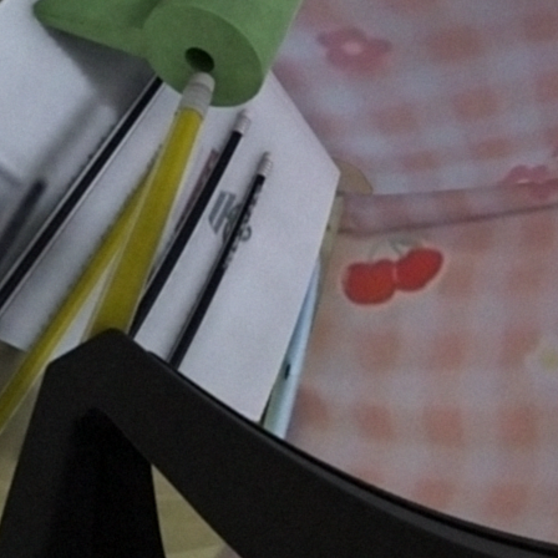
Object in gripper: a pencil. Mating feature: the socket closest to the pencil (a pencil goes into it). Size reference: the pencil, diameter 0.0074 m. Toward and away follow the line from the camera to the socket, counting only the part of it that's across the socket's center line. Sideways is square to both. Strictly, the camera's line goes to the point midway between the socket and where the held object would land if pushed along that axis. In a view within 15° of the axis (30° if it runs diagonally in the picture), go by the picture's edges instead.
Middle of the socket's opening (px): (199, 60)
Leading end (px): (203, 80)
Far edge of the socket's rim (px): (193, 69)
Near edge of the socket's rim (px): (205, 50)
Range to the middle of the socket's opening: 12.3 cm
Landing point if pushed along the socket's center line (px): (204, 77)
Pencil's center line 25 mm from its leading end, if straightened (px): (159, 150)
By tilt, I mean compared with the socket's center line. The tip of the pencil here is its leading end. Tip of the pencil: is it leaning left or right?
Left.
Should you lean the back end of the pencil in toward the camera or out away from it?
away
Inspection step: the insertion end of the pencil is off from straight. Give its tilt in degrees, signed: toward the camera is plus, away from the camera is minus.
-11°
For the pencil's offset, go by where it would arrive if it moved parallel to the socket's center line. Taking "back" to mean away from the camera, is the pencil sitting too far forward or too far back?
too far back
